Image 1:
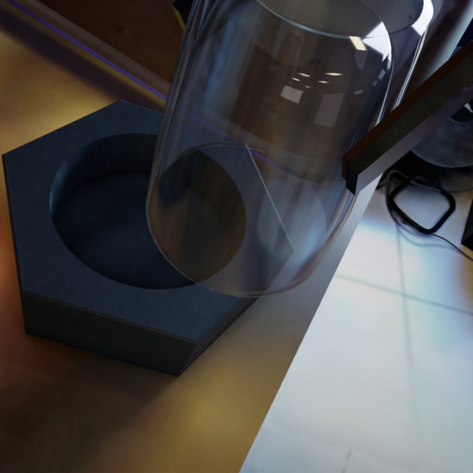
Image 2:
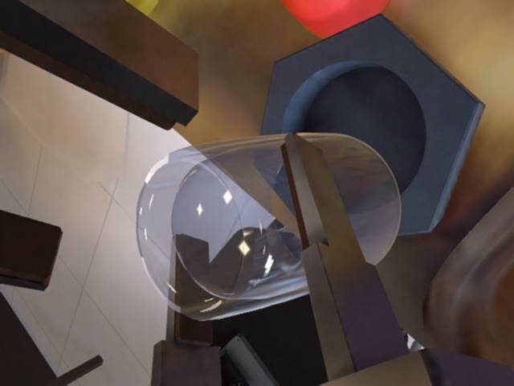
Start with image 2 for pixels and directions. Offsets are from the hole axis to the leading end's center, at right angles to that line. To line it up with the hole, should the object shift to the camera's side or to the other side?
the camera's side

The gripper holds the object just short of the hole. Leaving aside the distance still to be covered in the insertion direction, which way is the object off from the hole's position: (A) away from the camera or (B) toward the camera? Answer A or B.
A

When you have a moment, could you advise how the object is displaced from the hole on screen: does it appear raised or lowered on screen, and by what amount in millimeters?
Lowered, 31.8 mm

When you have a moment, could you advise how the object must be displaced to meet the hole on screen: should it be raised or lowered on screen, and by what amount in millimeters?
Raised, 31.8 mm

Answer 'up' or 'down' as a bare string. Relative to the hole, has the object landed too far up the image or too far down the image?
down

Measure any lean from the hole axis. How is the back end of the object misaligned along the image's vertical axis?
Tilted up

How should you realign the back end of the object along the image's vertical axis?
Tilt it down

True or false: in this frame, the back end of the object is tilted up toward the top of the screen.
True
